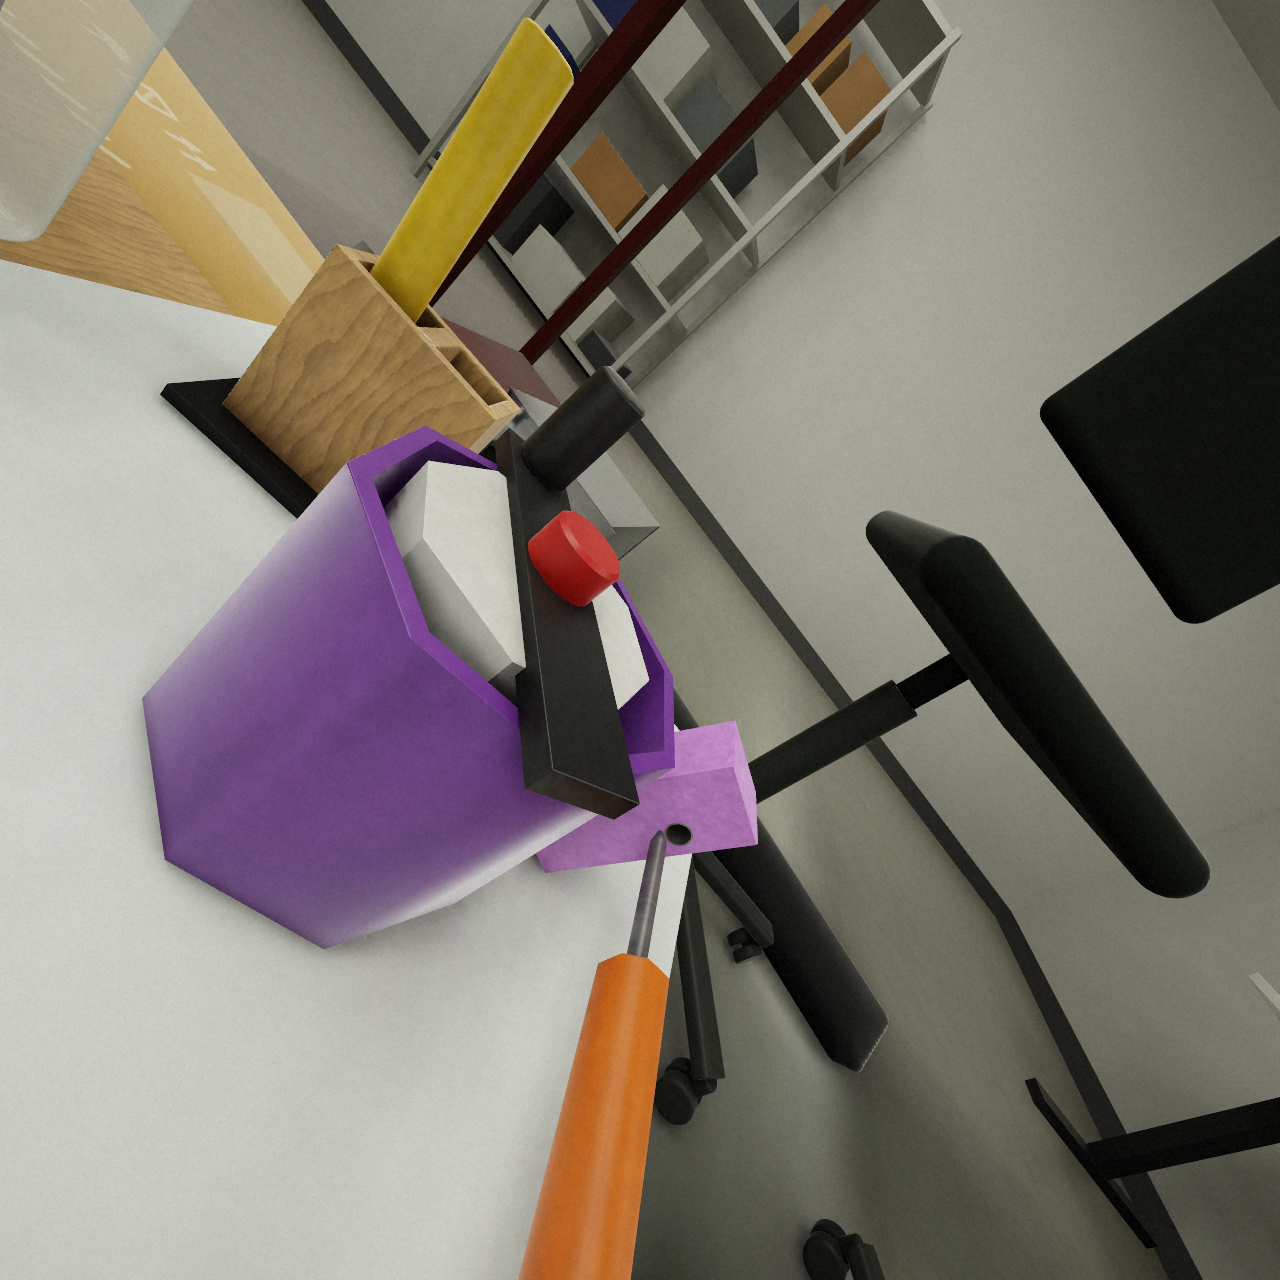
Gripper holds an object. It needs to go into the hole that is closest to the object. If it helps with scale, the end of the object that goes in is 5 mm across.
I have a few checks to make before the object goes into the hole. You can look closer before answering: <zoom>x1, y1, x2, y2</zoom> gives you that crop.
<zoom>600, 790, 730, 920</zoom>
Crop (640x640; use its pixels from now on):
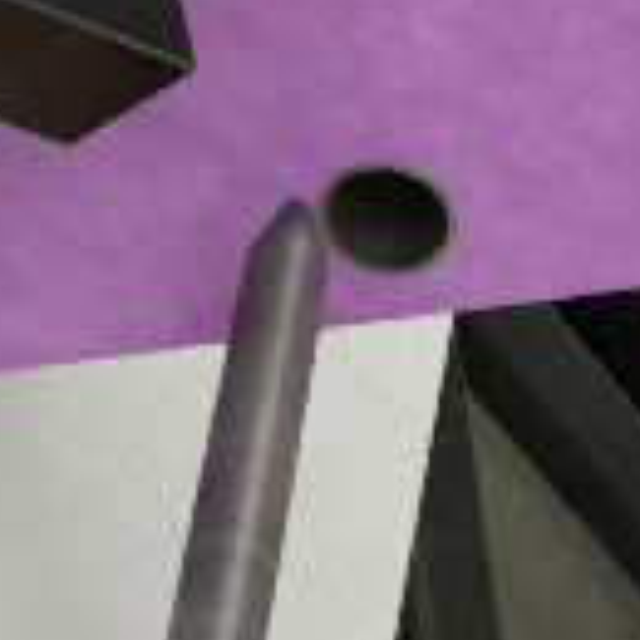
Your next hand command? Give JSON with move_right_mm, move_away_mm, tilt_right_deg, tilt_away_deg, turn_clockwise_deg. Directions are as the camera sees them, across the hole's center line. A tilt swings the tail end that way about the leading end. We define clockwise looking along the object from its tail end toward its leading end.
{"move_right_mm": 5.3, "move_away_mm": 1.7, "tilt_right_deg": 0, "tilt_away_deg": -4, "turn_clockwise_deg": 0}
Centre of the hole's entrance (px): [386, 219]
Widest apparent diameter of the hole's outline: 123 px
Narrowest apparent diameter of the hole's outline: 98 px
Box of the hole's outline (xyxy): [325, 168, 448, 269]
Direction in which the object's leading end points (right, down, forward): [0.17, -0.42, 0.89]
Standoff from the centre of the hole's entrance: 3 mm
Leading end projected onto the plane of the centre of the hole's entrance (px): [303, 178]
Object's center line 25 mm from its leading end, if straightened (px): [236, 530]
